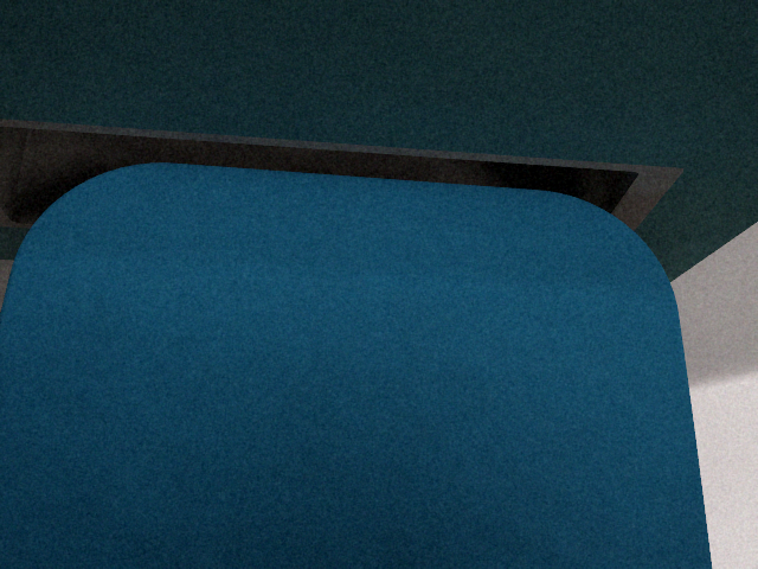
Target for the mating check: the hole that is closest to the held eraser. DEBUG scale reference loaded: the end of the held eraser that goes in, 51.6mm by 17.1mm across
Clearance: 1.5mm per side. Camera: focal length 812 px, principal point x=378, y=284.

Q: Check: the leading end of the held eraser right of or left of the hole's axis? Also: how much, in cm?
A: right, 0.5 cm
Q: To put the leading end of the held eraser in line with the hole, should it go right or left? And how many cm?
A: left, 0.5 cm
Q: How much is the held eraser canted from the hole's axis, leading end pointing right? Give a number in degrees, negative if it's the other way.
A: 0
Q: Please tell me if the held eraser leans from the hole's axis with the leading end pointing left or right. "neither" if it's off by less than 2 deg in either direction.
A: neither
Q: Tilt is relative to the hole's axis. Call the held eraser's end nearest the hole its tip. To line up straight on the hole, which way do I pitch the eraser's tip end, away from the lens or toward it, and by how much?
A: Toward the lens, 9°
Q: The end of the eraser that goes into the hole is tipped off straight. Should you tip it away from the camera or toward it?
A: toward
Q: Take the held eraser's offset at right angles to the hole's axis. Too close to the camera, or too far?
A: Too far.
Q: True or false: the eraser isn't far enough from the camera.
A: False
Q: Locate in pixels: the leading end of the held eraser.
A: x=353, y=223
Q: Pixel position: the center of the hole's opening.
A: x=300, y=201
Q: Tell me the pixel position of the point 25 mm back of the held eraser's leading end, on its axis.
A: x=337, y=514
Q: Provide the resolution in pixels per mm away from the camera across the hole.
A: 4.6
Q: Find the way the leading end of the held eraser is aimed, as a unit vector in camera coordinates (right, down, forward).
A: [0.03, -0.90, 0.44]
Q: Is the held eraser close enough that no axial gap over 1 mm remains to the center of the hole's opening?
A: yes
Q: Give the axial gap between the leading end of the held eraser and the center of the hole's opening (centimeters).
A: 0.1 cm
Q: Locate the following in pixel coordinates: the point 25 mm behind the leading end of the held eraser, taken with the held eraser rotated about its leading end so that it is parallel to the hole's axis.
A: x=337, y=520
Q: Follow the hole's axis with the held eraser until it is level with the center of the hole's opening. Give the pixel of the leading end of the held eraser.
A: x=353, y=213
